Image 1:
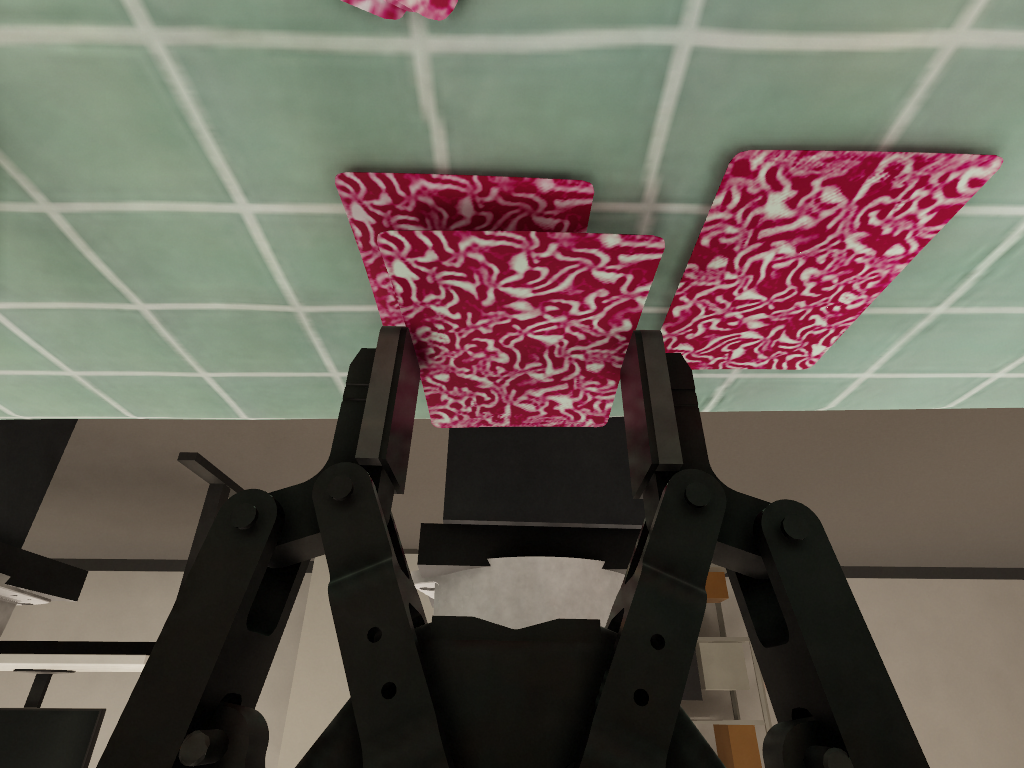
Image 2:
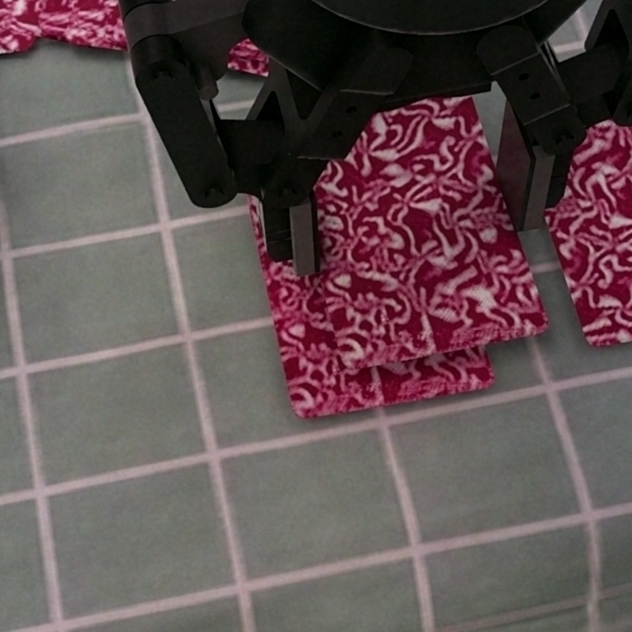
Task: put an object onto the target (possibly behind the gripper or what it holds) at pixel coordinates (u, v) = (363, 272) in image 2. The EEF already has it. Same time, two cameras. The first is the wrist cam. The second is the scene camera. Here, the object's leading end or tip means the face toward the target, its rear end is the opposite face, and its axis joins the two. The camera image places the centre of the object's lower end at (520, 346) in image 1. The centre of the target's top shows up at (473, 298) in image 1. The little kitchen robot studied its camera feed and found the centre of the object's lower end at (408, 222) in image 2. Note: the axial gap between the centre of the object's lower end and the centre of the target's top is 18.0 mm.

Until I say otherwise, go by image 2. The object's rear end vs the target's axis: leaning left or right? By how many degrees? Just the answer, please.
1° left

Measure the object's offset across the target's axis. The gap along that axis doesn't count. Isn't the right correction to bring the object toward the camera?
Yes

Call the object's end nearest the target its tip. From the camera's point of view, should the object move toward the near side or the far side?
Toward the near side.
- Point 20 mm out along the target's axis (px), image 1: (470, 358)
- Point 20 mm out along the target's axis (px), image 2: (365, 235)
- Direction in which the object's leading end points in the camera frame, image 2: [0.01, 0.49, 0.87]
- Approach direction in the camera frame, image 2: [0.00, 0.49, 0.87]
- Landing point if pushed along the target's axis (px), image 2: (405, 256)
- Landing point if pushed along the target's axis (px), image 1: (520, 292)
